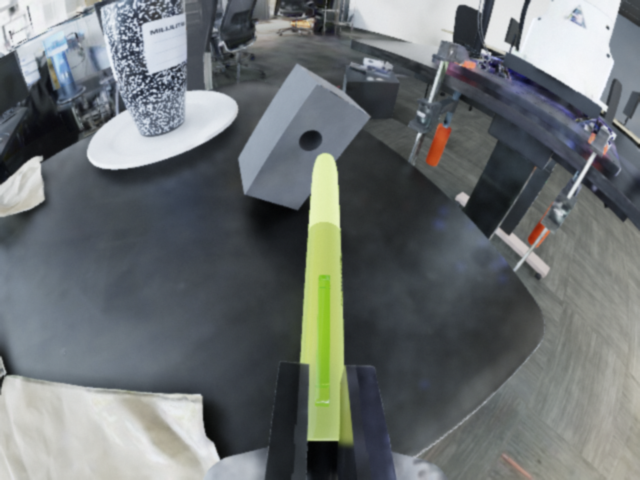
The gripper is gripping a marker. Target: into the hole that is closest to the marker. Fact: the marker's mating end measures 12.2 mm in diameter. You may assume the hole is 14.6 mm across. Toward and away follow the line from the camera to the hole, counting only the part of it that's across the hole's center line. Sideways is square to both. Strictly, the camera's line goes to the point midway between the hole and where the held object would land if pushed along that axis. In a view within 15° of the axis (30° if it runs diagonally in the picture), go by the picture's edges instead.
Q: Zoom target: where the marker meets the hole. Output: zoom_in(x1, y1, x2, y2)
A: zoom_in(270, 80, 400, 210)
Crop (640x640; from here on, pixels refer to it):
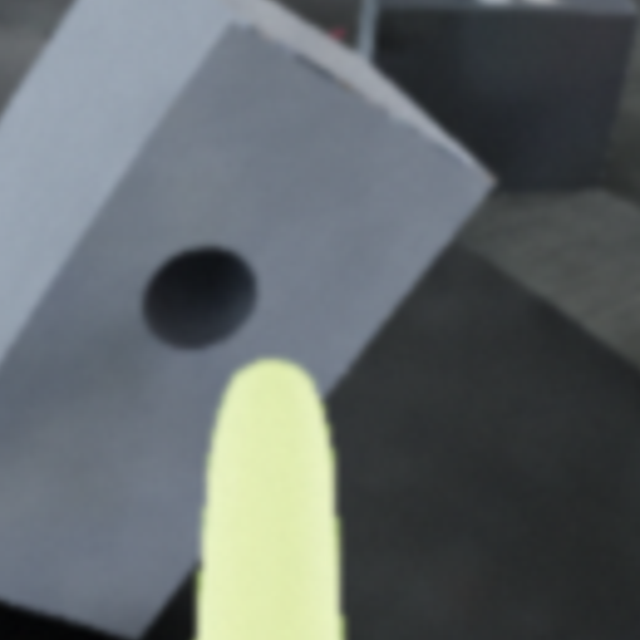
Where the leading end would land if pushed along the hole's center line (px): (198, 269)
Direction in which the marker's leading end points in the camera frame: [0.02, -0.76, 0.65]
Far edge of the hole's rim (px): (224, 340)
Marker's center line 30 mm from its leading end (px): (269, 577)
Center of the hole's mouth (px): (200, 299)
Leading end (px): (272, 392)
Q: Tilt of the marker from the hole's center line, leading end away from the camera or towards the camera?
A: Away
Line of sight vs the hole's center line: 34°
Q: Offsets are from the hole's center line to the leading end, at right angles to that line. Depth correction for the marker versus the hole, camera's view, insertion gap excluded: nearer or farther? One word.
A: farther
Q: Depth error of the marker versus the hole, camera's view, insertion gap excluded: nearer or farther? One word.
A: nearer
